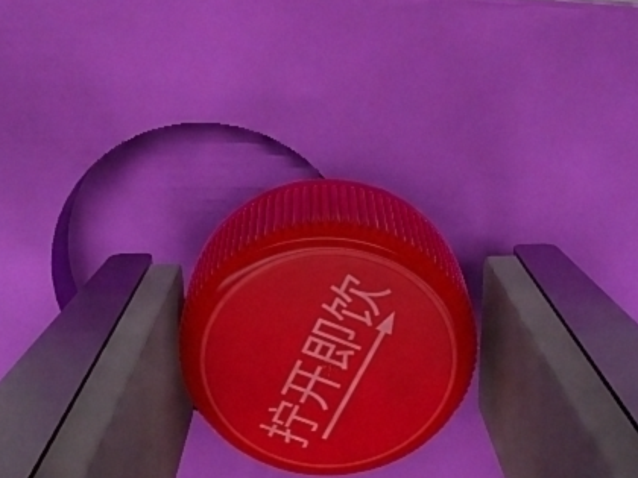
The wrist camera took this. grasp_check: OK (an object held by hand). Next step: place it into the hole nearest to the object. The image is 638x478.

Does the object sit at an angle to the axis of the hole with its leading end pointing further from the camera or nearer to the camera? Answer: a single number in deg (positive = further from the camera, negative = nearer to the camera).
-5.8
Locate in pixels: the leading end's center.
(326, 304)
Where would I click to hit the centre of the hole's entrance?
(207, 275)
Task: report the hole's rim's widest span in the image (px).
310
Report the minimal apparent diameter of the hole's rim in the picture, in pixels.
286
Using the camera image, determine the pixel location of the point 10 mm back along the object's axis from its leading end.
(328, 352)
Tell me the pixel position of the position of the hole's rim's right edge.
(360, 288)
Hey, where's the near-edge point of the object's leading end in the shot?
(340, 177)
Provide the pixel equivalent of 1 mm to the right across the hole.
8.8
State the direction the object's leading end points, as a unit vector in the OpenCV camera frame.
[-0.01, -0.44, 0.90]
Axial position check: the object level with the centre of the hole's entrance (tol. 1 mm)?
no
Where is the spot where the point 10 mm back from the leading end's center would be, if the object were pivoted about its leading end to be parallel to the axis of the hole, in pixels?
(329, 343)
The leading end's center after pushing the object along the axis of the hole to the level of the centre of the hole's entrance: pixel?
(324, 286)
